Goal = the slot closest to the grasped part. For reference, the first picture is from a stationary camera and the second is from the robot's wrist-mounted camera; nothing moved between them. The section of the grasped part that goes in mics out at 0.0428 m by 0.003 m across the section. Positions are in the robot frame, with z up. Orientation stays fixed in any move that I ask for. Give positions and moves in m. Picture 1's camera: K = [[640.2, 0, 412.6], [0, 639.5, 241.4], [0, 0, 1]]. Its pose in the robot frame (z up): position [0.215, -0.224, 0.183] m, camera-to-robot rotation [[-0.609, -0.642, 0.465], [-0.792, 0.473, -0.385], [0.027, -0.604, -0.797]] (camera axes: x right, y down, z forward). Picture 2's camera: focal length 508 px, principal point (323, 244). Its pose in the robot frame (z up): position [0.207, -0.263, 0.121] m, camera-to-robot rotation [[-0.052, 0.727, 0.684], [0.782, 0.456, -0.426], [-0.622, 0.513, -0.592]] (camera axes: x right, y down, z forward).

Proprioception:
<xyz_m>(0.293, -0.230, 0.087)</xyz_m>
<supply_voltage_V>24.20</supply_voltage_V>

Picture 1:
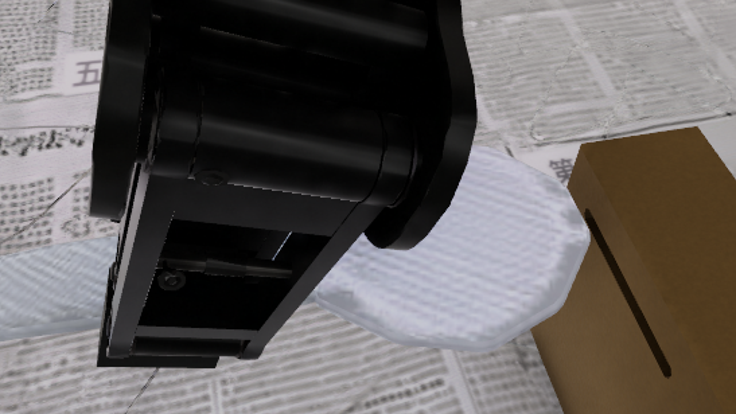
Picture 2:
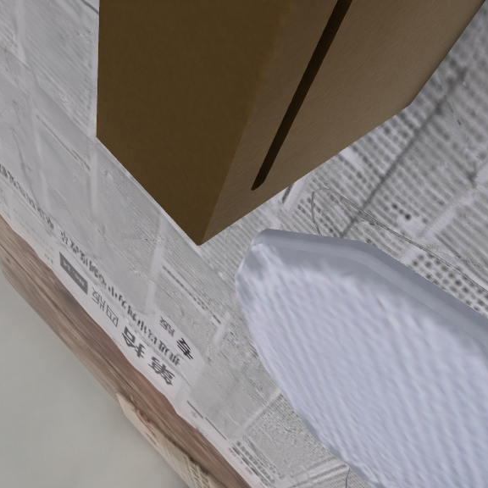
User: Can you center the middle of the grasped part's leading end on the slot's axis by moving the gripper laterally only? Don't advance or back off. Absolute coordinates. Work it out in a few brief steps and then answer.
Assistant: Now at (0.293, -0.230, 0.087)
Move by (-0.007, 0.003, -0.019)
x: 0.293 - 0.007 = 0.286
y: -0.230 + 0.003 = -0.227
z: 0.087 - 0.019 = 0.068
Final answer: (0.286, -0.227, 0.068)
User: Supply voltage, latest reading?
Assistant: 24.20 V
